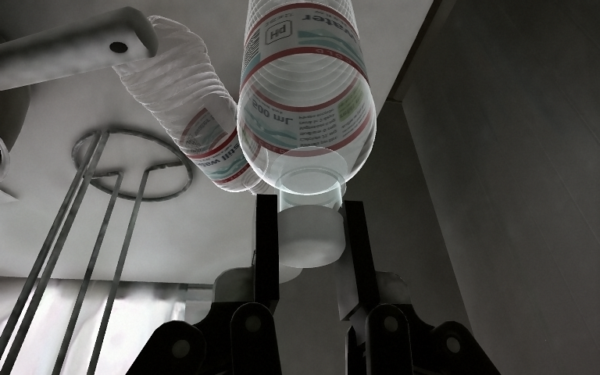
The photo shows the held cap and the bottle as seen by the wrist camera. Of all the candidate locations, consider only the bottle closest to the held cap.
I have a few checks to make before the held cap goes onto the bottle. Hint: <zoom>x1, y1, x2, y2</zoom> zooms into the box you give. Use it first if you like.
<zoom>230, 140, 390, 300</zoom>
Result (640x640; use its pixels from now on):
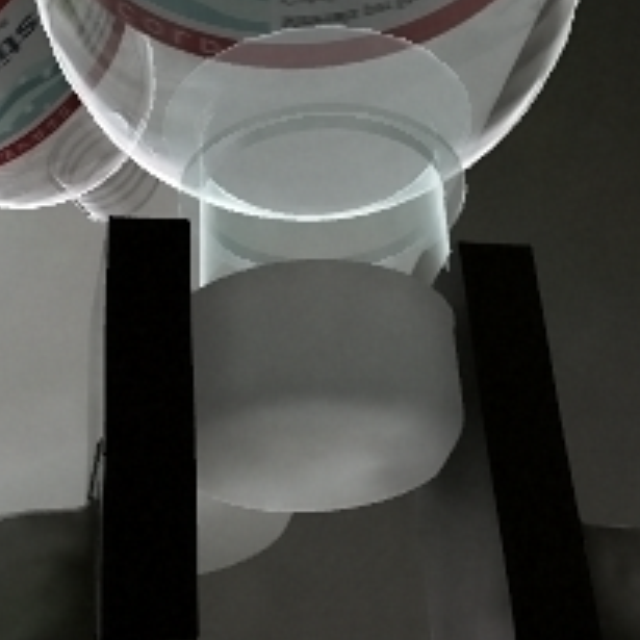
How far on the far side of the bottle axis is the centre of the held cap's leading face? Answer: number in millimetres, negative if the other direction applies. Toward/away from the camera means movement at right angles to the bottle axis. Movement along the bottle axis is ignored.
0
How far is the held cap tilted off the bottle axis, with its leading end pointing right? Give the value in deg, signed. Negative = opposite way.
-1
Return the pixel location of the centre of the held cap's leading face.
x=307, y=342
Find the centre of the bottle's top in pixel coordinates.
x=321, y=205
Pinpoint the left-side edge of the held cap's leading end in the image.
x=158, y=352
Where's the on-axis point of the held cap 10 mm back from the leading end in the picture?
x=314, y=440
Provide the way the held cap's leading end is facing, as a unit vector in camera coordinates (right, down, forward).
[-0.05, -0.80, 0.59]
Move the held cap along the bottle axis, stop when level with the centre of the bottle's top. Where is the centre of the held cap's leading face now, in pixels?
x=300, y=209
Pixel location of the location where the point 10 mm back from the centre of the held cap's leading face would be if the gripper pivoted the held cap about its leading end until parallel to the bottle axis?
x=313, y=440
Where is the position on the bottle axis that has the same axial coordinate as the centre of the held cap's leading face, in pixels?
x=330, y=338
